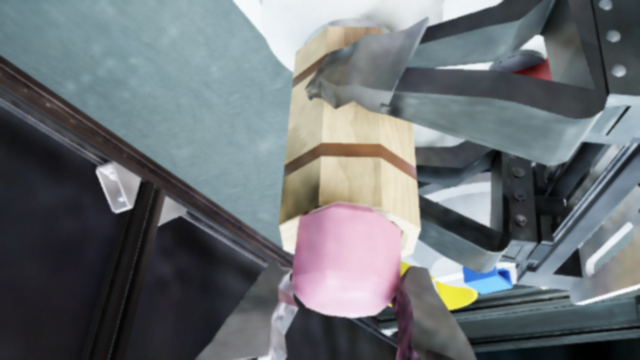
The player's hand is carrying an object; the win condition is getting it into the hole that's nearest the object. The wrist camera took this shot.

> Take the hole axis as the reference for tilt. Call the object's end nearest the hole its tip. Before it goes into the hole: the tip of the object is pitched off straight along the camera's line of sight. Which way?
Toward the lens

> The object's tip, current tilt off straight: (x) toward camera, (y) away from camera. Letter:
x

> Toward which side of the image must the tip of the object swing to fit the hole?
Left

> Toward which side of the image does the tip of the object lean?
Right

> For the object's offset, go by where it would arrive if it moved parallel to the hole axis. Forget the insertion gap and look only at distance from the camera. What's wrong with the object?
Too close to the camera.

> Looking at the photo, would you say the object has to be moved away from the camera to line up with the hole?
Yes
